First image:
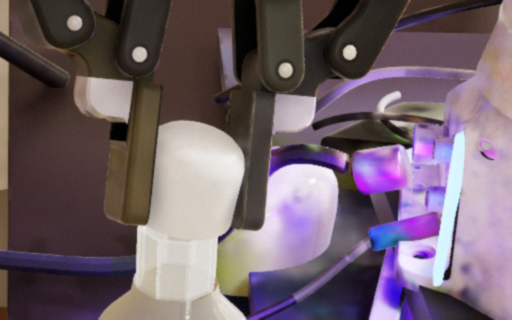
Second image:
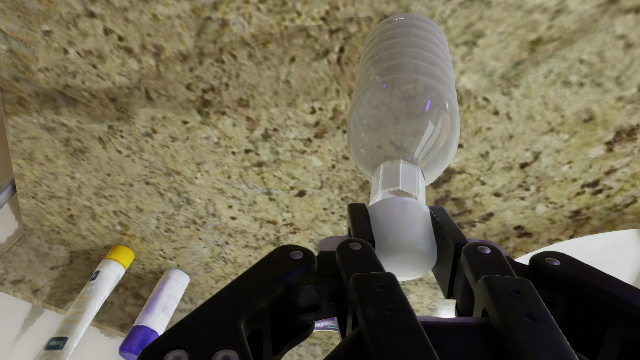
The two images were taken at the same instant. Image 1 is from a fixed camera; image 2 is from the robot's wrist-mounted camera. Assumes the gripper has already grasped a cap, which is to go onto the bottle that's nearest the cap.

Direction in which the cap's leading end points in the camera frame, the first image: [-0.24, 0.85, 0.47]
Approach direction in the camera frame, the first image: [-0.05, 0.90, 0.44]
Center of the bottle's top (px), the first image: (178, 224)
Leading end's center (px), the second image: (395, 218)

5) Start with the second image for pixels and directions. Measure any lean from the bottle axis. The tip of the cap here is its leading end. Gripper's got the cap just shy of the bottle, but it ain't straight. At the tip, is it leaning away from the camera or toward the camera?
Toward

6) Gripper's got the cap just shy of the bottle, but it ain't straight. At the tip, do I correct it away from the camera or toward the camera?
Away
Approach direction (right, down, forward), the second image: [0.18, -0.64, 0.74]
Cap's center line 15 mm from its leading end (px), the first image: (192, 165)
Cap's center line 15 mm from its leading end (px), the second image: (400, 248)

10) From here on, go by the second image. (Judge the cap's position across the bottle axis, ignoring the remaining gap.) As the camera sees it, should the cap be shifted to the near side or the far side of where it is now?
the near side

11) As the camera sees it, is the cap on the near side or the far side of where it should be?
the far side
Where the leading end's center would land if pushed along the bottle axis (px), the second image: (396, 210)
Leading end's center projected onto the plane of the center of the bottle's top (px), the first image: (179, 227)
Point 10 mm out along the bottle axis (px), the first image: (179, 192)
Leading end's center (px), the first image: (179, 212)
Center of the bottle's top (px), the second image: (397, 207)

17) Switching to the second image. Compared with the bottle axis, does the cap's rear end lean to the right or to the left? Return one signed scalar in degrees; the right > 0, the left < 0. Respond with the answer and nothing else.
9

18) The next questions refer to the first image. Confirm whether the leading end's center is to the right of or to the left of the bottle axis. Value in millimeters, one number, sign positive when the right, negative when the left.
0.4
